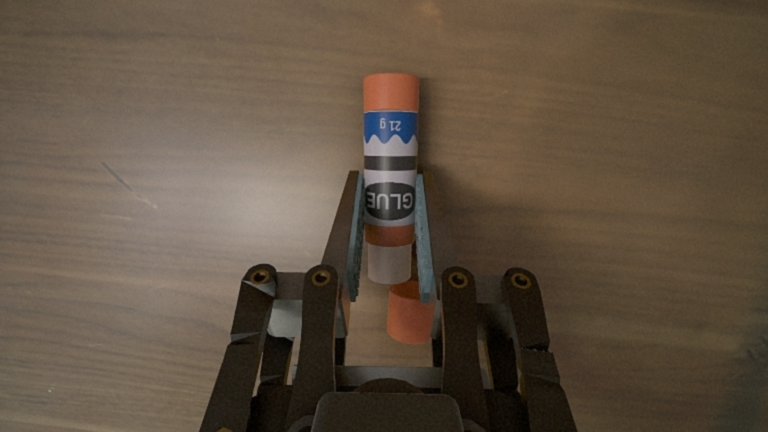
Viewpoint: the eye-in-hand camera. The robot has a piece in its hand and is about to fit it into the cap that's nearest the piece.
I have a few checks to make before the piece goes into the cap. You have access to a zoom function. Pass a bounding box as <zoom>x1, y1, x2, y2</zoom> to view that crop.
<zoom>260, 110, 480, 330</zoom>
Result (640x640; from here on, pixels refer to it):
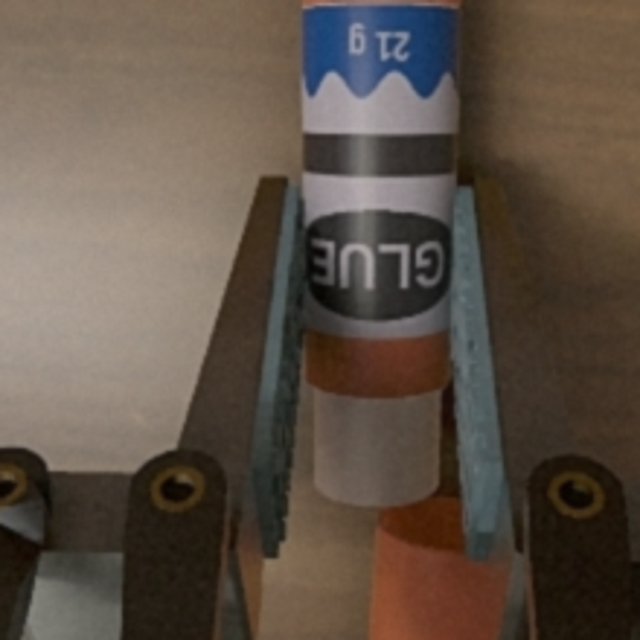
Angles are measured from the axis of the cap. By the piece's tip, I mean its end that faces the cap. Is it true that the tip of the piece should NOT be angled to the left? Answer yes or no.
no
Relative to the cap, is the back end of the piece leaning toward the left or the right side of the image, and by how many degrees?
Toward the left side, 4 degrees
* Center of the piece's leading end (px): (376,480)
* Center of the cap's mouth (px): (447,523)
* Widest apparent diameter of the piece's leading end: 124 px
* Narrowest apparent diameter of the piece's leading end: 50 px
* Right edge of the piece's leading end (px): (438,483)
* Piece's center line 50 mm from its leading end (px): (379,210)
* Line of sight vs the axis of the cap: 67°
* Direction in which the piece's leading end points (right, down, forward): [-0.01, 0.97, 0.22]
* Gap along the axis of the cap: 7.2 mm
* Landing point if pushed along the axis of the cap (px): (373,517)
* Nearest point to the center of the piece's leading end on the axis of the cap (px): (451,486)
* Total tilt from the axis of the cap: 5°
